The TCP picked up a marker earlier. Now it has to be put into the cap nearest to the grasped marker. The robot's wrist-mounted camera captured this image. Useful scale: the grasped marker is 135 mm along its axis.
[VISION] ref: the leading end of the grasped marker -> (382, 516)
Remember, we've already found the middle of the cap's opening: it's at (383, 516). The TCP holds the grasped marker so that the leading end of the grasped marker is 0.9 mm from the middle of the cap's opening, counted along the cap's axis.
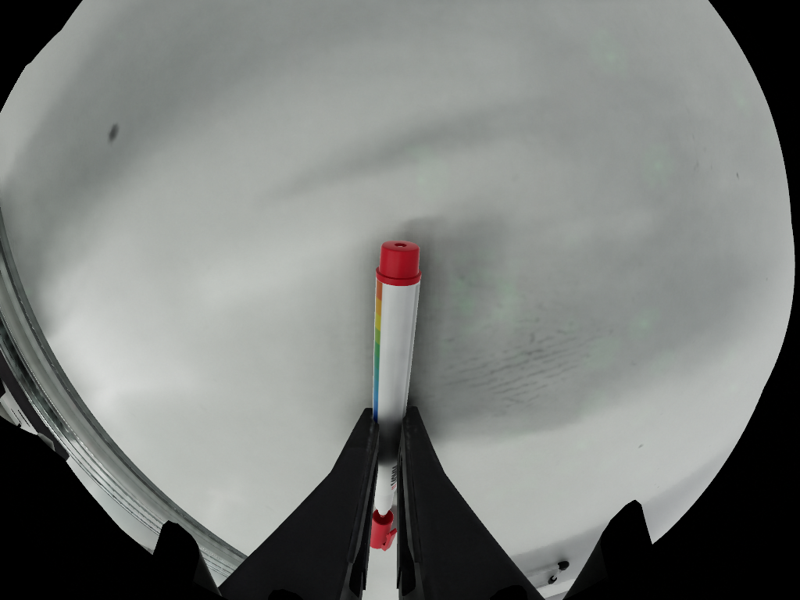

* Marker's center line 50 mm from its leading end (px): (385, 468)
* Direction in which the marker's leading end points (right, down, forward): [-0.06, 0.89, 0.45]
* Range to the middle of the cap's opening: 16.8 cm
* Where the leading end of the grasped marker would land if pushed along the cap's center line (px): (382, 516)
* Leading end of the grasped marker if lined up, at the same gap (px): (383, 515)
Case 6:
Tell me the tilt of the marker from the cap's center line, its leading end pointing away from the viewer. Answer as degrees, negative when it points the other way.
2
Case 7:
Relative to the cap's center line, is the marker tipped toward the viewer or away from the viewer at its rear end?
Toward
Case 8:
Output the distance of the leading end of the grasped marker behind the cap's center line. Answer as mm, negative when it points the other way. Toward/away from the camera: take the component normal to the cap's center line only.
-0.4
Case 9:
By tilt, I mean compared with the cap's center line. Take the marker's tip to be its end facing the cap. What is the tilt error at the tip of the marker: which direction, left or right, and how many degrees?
Right, 4°
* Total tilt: 4 degrees
